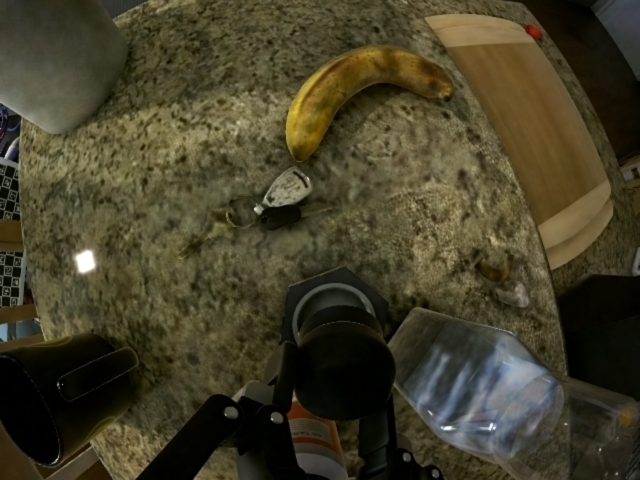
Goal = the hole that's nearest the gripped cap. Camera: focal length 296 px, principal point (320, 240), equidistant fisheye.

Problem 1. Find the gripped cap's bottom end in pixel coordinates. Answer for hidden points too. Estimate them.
(340, 339)
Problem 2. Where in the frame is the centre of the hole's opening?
(334, 324)
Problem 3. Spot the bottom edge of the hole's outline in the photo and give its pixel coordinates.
(334, 360)
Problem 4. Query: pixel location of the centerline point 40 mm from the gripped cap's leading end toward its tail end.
(343, 393)
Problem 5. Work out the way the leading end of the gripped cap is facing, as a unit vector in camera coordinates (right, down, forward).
[0.03, -0.34, 0.94]
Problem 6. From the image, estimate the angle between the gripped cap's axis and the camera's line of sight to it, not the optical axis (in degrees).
39.5°
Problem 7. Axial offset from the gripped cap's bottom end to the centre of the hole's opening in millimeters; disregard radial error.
Unclear when looking along the axis: probably 16 to 36 mm. A look from the side would settle it.
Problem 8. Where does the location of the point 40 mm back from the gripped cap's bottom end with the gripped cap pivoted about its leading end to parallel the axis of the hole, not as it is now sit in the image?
(352, 360)
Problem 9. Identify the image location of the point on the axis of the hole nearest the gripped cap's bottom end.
(339, 333)
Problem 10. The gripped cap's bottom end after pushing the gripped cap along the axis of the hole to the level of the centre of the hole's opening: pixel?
(335, 330)
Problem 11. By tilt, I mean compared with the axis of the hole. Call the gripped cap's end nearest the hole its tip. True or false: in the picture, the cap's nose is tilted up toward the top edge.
True
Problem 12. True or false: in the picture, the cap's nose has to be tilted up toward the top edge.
False
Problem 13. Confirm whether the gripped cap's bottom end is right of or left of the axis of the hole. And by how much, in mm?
right, 0.7 mm
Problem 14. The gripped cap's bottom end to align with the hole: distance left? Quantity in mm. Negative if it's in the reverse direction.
0.7
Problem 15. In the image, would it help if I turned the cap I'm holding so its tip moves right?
No
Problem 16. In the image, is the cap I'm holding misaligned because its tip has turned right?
Yes
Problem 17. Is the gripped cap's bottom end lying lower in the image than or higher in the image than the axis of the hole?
lower
